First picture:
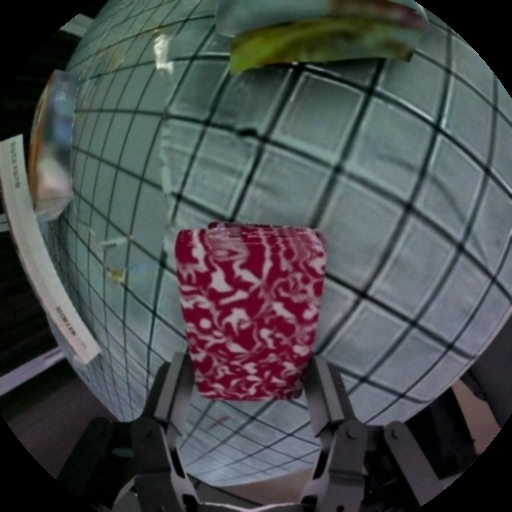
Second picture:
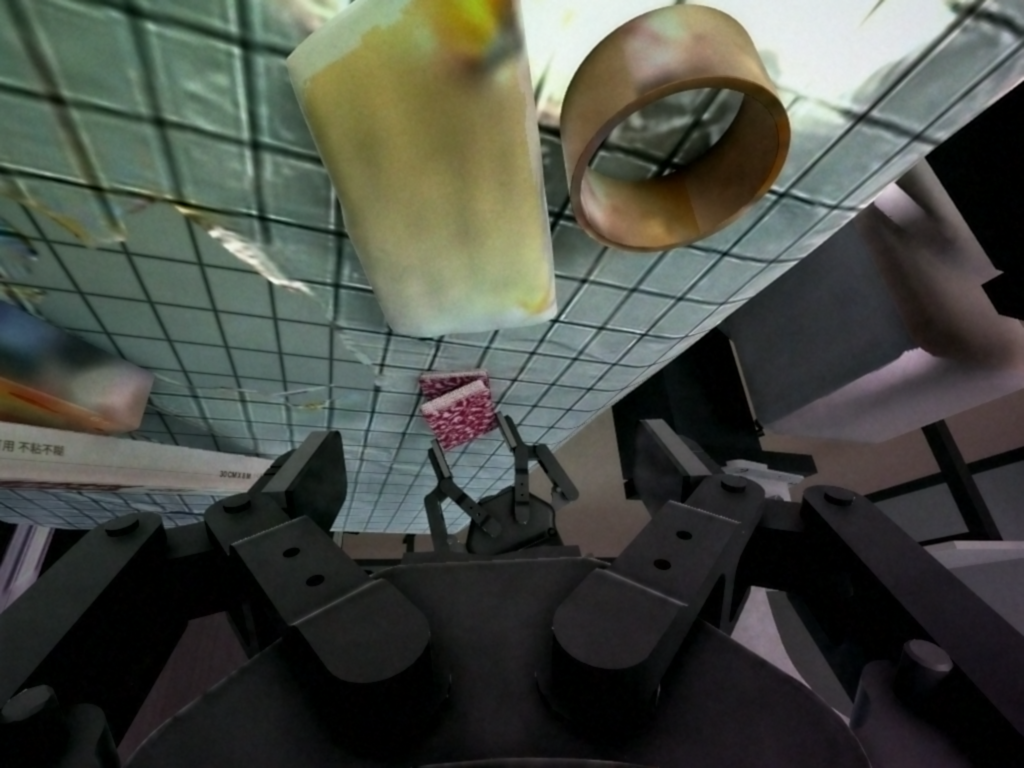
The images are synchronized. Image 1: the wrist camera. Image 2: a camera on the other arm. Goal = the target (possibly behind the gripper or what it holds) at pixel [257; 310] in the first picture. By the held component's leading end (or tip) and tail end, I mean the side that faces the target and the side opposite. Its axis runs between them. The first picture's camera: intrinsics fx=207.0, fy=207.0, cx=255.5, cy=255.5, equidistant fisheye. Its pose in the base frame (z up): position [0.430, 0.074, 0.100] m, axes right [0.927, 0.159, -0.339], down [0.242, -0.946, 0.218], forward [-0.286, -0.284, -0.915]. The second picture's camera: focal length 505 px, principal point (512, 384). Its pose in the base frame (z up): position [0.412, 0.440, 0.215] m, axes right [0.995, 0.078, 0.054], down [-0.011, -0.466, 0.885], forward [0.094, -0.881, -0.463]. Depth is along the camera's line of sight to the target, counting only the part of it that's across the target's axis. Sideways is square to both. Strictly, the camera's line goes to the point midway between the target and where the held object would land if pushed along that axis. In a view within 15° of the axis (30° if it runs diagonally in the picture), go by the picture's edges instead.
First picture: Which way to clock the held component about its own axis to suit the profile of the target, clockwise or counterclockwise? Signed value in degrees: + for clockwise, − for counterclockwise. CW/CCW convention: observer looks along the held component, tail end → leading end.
+2
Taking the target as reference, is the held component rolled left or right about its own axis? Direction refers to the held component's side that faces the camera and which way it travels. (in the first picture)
Left
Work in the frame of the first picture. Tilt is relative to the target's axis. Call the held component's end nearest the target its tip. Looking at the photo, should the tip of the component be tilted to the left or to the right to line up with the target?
To the right.
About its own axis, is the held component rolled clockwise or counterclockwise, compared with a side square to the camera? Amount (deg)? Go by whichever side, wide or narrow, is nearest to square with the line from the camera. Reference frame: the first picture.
Counterclockwise, 2 degrees
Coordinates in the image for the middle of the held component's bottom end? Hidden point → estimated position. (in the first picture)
(247, 324)
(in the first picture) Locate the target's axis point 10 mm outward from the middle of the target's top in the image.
(250, 319)
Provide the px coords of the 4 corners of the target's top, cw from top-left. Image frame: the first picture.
(206, 221), (324, 229), (300, 380), (213, 357)
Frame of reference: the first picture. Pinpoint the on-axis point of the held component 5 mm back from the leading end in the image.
(247, 330)
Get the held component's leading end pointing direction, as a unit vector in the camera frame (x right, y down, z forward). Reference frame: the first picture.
[-0.03, -0.24, 0.97]
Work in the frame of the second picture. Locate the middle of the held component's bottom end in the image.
(459, 413)
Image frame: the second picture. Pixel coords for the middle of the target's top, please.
(459, 399)
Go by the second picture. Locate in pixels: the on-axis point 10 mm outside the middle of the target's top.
(459, 409)
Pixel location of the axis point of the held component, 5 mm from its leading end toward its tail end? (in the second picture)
(461, 418)
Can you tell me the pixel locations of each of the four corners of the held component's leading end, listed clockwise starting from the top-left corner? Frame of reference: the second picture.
(417, 406), (481, 378), (494, 419), (440, 443)
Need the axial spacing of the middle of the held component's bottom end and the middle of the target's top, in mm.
14.1 mm
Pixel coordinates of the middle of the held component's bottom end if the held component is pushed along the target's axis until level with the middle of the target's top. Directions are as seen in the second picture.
(459, 399)
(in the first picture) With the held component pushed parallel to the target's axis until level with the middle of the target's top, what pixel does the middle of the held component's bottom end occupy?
(257, 310)
